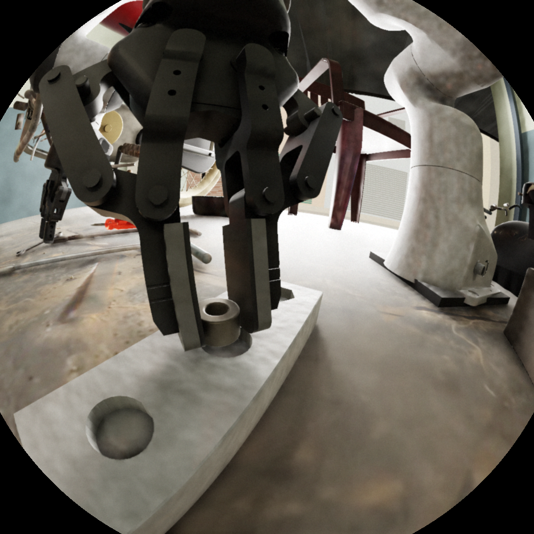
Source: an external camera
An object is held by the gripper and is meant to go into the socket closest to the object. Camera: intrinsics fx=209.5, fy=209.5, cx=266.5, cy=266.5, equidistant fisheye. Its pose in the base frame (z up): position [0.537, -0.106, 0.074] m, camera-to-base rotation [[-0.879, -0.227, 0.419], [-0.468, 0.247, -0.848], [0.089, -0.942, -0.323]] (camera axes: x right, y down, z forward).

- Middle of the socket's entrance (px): [225, 339]
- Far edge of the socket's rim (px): [224, 324]
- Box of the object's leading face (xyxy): [195, 319, 240, 347]
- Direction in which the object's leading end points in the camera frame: [-0.07, 0.93, 0.35]
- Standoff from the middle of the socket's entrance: 2.9 mm
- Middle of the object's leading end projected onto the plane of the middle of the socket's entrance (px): [218, 338]
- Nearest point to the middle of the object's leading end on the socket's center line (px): [225, 333]

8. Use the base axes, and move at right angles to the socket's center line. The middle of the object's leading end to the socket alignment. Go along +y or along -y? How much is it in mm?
-y, 1.4 mm

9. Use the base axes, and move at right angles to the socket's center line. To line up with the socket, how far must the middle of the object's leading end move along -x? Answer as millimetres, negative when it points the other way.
+2.6

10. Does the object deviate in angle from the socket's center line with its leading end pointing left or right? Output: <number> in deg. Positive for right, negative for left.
+2

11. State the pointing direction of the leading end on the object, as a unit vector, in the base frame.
[-0.01, -0.04, -1.00]

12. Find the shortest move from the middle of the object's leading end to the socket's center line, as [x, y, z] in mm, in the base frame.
[-2.6, -1.4, 0.0]
